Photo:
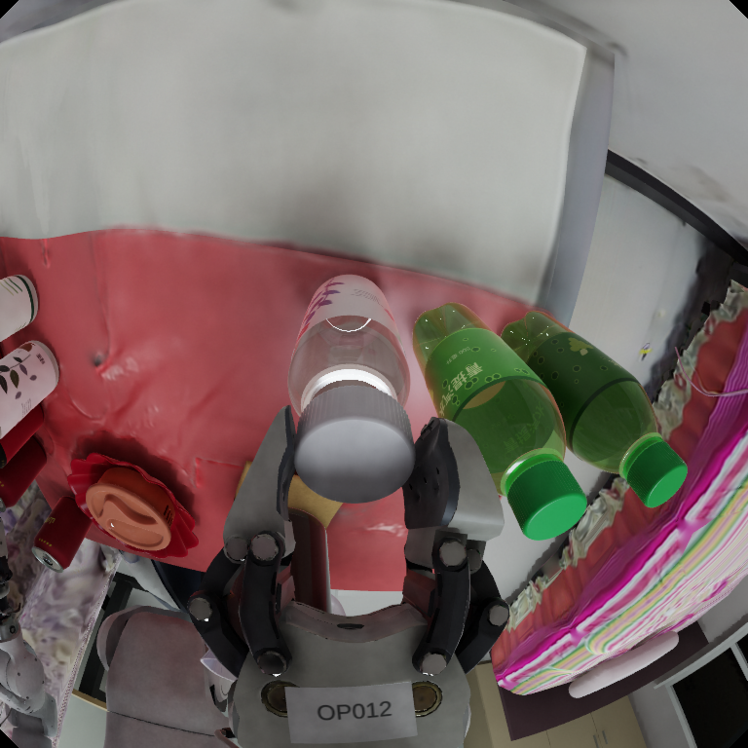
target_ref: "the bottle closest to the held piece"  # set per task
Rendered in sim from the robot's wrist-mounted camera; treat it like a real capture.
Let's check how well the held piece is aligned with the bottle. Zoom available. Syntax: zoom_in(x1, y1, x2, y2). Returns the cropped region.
zoom_in(250, 300, 460, 510)
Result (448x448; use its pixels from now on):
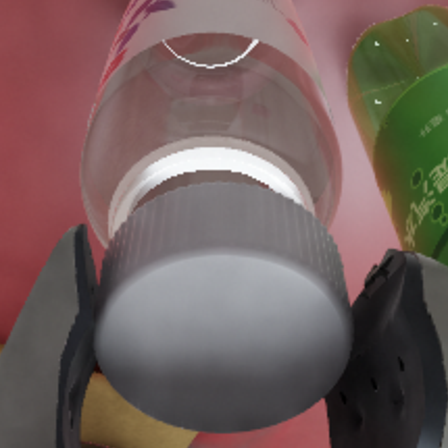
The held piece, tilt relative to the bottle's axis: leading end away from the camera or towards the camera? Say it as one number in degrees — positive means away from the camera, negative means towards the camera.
-1
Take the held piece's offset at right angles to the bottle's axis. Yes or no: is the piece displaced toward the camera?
Yes
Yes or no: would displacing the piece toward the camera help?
No
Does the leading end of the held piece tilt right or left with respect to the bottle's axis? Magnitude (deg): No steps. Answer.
Right, 1 deg
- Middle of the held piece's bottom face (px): (222,284)
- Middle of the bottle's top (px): (212,247)
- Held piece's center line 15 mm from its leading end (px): (222,342)
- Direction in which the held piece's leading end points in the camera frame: [-0.05, -0.48, 0.87]
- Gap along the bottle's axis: 2.17 cm
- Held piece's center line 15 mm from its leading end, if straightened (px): (224,340)
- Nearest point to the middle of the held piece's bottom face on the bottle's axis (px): (212,314)
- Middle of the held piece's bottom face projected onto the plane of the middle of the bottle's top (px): (220,218)
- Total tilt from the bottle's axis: 2 deg
